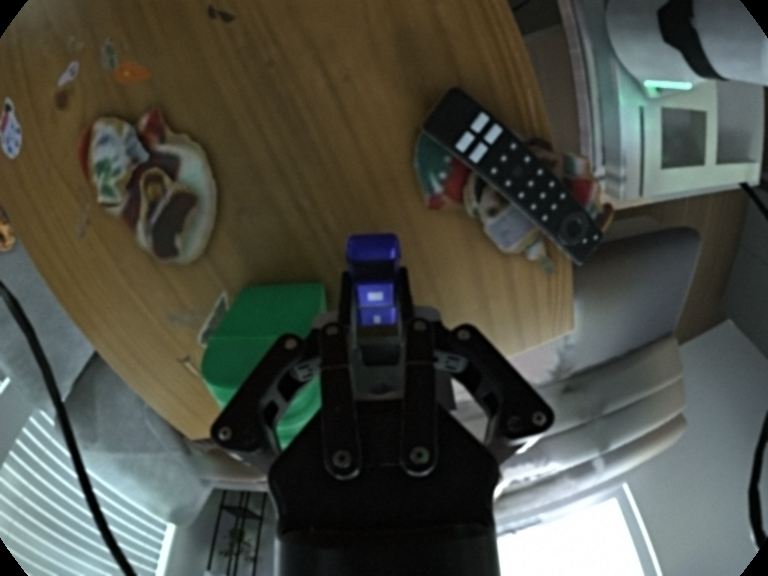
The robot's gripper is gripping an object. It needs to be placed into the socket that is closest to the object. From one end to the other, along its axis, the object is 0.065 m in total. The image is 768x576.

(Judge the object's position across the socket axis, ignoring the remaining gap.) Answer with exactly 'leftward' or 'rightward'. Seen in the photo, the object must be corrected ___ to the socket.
rightward
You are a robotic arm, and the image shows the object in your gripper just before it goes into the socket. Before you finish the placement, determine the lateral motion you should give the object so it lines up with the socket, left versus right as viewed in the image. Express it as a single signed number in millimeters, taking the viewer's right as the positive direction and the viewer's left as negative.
+1.7 mm
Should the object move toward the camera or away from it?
toward
